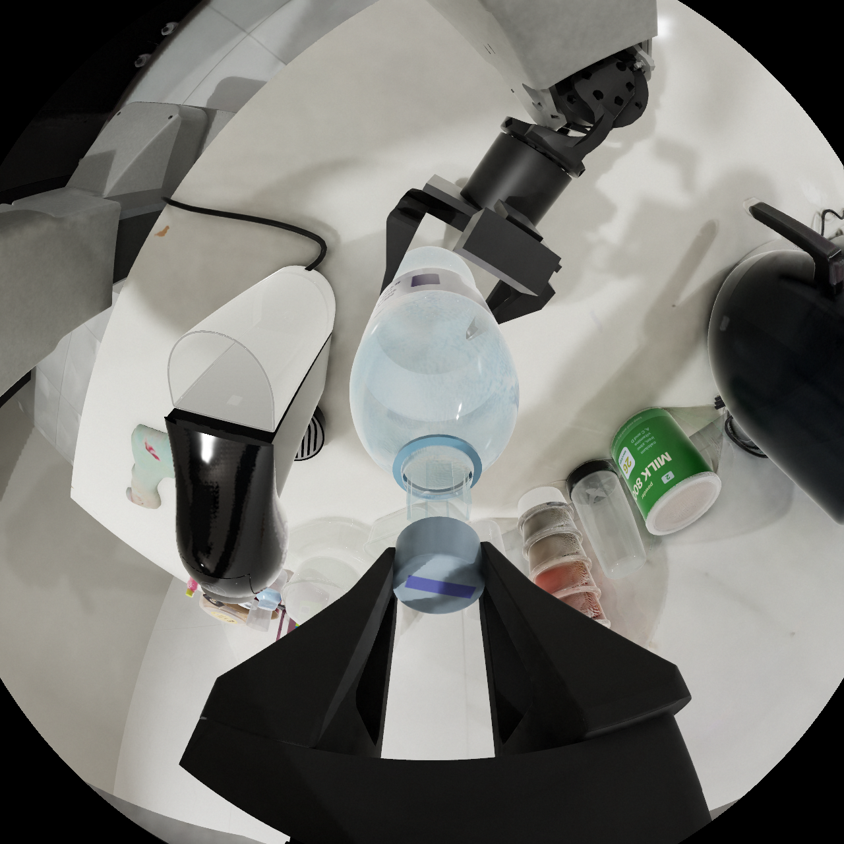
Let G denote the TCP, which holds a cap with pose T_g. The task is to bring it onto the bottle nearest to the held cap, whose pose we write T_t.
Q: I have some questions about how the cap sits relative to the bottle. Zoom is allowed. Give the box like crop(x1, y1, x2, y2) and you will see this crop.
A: crop(360, 480, 530, 650)
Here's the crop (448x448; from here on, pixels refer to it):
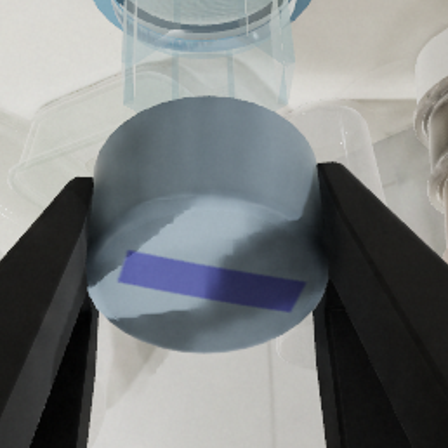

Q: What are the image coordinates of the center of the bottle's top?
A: (207, 84)

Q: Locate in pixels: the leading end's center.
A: (205, 185)

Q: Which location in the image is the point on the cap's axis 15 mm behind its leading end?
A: (207, 271)

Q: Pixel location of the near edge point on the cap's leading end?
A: (203, 95)

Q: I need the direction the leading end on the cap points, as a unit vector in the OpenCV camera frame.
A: [0.03, -0.35, 0.94]

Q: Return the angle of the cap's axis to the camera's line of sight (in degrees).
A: 42 degrees

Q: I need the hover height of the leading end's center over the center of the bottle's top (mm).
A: 9.0 mm

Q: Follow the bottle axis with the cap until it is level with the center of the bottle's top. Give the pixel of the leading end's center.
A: (204, 128)

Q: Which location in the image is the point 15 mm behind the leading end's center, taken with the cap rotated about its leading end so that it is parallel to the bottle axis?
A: (208, 291)

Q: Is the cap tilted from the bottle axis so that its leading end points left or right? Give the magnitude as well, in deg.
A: 0 degrees

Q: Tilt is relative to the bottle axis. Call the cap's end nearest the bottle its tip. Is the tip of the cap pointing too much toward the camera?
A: No

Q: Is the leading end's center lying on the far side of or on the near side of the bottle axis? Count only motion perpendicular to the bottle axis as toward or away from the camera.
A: far side
